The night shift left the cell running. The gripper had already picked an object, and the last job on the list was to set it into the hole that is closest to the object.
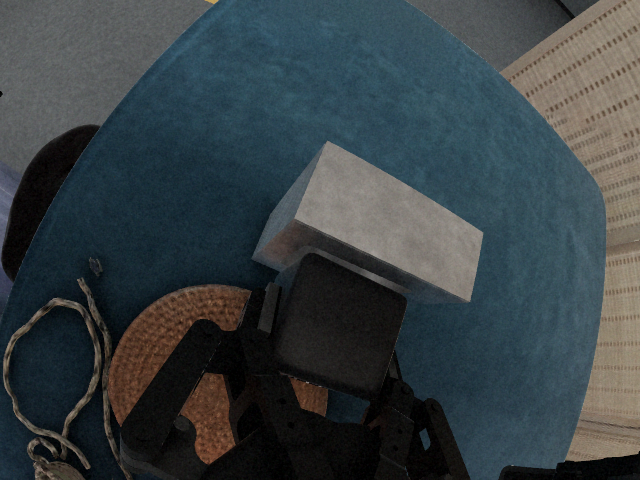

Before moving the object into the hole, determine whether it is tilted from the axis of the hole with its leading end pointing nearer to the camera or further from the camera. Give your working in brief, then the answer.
If it were straight, the object would be seen about 79° from end-on
It's seen about 75° from end-on
Its rear end leans 79 - 75 = 4° nearer to the camera, so its leading end points further from the camera
=> Further
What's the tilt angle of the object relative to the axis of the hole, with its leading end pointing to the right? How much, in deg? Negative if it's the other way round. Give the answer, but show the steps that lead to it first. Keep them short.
Leading end at (336, 280)
50 mm back along its center line: (307, 367)
If it were straight, that would be at (305, 366)
The difference has a component of 1.7 px to the right
At about 1.9 px/mm, that's 1.7 / 1.9 = 0.9 mm
Its rear end leans asin(0.9 / 50) = 1° that way, so its leading end points to the left
=> -1
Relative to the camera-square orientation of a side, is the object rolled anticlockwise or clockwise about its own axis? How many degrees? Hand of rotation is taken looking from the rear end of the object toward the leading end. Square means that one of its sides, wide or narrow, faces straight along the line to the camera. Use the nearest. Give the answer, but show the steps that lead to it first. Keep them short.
Across its leading end, its midline runs from (292, 261) to (377, 298)
Square to the camera, that would run from (290, 265) to (383, 295)
So it's rolled about 20° clockwise
=> Clockwise, 20°
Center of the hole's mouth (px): (337, 275)
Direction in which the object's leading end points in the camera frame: [0.32, -0.88, 0.36]
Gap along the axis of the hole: 3.0 mm
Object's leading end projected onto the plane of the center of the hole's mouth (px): (338, 275)
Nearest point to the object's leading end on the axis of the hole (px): (335, 280)
